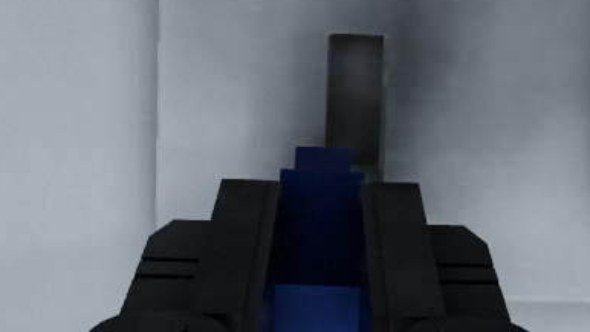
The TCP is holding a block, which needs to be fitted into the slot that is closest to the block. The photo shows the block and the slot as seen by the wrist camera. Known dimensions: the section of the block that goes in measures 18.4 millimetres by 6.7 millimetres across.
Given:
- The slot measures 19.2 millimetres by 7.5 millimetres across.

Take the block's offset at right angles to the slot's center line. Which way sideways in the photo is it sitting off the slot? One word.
left

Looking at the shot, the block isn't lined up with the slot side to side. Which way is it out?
Left

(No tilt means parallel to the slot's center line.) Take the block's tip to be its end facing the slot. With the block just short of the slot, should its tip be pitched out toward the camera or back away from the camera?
Back away from the camera

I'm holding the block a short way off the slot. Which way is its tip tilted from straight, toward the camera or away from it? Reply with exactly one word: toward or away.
toward

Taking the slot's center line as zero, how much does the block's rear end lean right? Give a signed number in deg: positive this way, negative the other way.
-2

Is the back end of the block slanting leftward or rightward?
It slants leftward.

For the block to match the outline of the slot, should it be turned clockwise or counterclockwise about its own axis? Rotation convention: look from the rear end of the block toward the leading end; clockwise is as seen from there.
counterclockwise

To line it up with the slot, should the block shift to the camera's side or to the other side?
the camera's side

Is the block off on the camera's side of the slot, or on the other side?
the other side

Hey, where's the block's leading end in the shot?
(319, 214)

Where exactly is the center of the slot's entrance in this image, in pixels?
(355, 111)

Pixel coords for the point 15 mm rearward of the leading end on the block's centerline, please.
(317, 275)

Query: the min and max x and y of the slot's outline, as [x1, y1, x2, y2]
[324, 35, 386, 185]

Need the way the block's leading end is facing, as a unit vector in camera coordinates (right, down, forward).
[-0.02, -0.31, 0.95]

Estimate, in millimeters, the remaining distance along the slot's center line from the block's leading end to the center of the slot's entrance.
Can't tell exactly when looking along the axis: about 0 to 14 mm. A side view would settle it.

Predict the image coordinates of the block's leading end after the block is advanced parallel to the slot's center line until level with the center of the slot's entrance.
(319, 208)

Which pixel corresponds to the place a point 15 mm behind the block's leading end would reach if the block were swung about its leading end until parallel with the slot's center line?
(320, 254)
